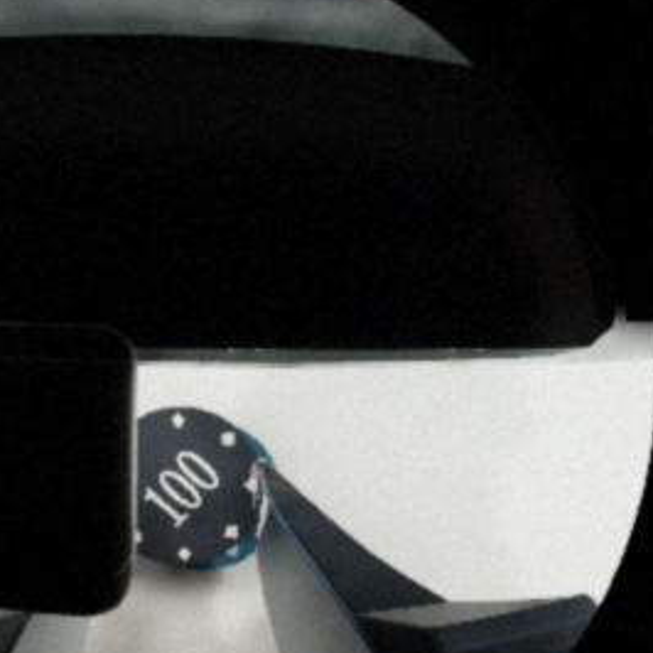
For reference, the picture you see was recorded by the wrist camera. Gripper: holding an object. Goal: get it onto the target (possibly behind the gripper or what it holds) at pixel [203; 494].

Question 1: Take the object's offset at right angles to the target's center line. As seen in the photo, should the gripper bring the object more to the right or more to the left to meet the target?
It should bring it more to the right.
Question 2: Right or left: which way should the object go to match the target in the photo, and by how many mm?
Right, 4 mm
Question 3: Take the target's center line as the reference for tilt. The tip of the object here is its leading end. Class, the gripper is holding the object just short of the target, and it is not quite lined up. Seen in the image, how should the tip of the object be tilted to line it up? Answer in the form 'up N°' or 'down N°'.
down 24°
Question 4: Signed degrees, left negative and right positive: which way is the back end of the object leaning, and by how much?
+15°
